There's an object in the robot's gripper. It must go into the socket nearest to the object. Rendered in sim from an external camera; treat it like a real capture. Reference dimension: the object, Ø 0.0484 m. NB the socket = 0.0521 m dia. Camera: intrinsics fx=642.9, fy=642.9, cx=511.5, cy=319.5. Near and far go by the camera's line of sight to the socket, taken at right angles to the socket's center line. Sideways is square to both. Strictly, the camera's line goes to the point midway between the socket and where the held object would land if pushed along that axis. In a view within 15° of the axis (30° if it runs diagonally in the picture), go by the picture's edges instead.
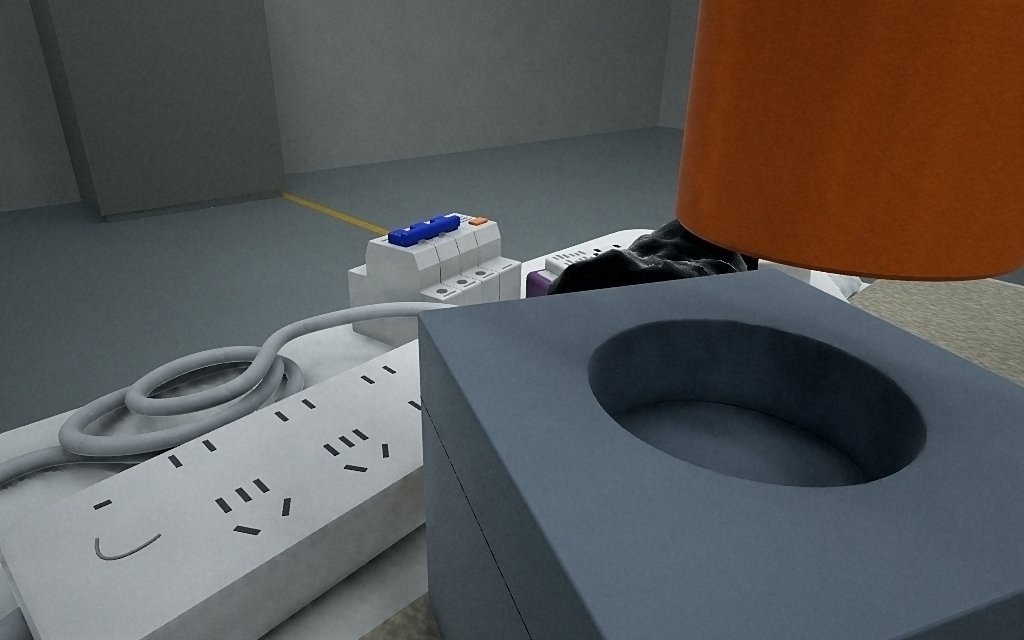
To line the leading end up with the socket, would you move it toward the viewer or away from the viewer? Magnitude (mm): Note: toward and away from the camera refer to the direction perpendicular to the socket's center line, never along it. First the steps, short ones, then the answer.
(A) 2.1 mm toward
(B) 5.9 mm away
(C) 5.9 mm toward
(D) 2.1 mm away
Leading end at (835, 228), socket at (745, 383)
Gap along the axis ≈ 26.7 mm
Pushed straight in, it lands at (798, 379)
Its miss has a component of 15.9 px away from the viewer
Scale that way ≈ 2.71 px/mm
Offset = 15.9 / 2.71 = 5.9 mm
Answer: C
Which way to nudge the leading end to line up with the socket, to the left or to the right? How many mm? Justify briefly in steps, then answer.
Leading end at (835, 228), socket at (745, 383)
Gap along the axis ≈ 26.7 mm
Pushed straight in, it lands at (798, 379)
Its miss has a component of 51.1 px to the right
Scale that way ≈ 6.4 px/mm
Offset = 51.1 / 6.4 = 8.0 mm
Answer: left, 8.0 mm
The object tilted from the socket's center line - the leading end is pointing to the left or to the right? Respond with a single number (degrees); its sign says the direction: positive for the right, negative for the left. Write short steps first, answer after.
Leading end at (835, 228)
30 mm back along its center line: (885, 10)
If it were straight, that would be at (888, 10)
The difference has a component of 3.3 px to the left
At about 8.4 px/mm, that's 3.3 / 8.4 = 0.4 mm
Its back end leans asin(0.4 / 30) = 1° that way, so its leading end points to the right
Answer: 1
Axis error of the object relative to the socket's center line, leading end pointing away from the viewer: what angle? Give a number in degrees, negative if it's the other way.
-1
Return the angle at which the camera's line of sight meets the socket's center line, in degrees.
62°
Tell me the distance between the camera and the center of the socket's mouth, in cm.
11.5 cm
